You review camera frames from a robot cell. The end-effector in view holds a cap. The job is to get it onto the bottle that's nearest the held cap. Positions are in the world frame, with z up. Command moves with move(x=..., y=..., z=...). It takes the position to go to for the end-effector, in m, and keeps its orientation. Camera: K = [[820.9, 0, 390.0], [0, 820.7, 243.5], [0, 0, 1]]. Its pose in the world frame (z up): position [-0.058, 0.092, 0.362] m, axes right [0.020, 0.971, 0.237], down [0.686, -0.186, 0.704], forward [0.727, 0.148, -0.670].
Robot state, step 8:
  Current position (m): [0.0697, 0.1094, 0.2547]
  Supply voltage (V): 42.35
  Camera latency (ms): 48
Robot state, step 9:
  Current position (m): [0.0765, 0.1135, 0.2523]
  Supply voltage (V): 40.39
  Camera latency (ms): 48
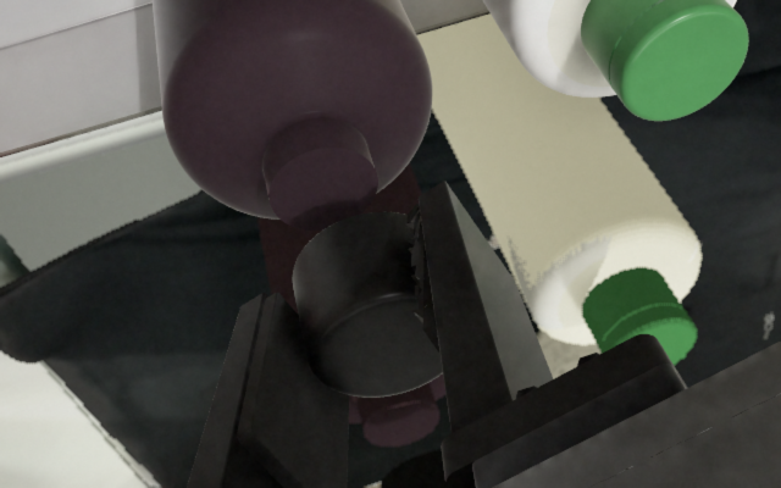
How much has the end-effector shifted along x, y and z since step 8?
[0.0068, 0.0041, -0.0024]

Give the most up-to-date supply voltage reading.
40.39 V
